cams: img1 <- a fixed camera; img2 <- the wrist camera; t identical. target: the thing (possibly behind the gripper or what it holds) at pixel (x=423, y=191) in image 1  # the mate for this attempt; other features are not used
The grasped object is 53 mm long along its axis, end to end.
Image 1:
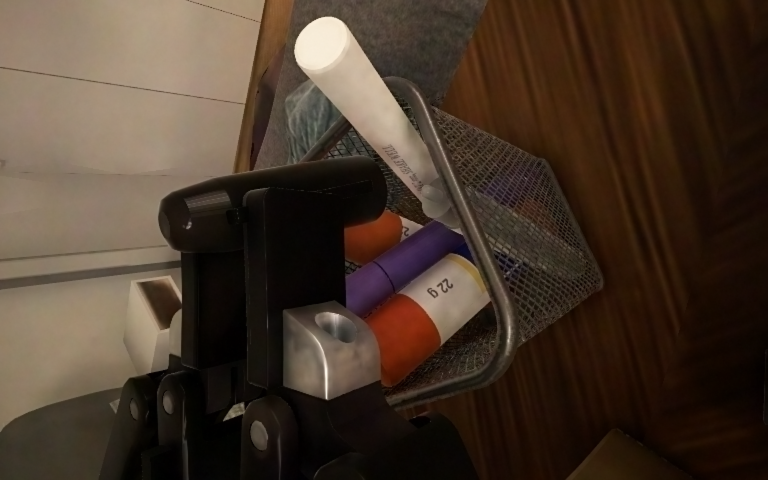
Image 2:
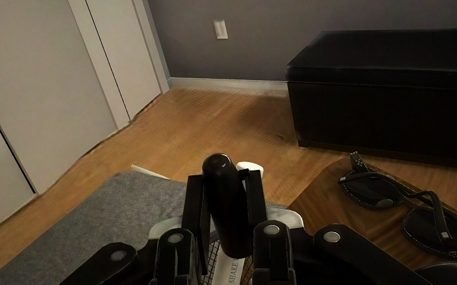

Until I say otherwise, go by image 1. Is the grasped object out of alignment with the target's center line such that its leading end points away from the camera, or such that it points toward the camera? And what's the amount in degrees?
Away, 4 deg
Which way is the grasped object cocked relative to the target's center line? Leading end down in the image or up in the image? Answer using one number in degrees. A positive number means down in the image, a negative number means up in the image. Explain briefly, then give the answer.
Leading end at [363, 189]
50 mm back along its center line: [177, 223]
If it were straight, that would be at [167, 185]
The difference has a component of 37.5 px down in the image
At about 5.17 px/mm, that's 37.5 / 5.17 = 7.3 mm
Its back end leans asin(7.3 / 50) = 8° that way, so its leading end points up in the image
Final answer: -8
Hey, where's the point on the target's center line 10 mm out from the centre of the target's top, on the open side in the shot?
[401, 191]
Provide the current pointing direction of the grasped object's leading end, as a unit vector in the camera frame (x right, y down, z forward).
[0.68, -0.21, 0.70]
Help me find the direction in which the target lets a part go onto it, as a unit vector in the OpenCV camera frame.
[0.73, -0.06, 0.68]
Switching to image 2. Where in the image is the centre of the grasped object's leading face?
[240, 242]
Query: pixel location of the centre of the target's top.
[252, 279]
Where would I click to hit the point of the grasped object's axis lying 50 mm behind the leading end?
[216, 163]
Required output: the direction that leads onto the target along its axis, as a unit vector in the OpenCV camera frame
[0.26, 0.84, 0.49]
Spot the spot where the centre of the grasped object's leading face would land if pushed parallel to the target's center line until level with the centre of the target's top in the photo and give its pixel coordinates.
[253, 279]
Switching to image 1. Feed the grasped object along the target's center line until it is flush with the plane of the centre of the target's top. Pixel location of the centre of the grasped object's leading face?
[424, 191]
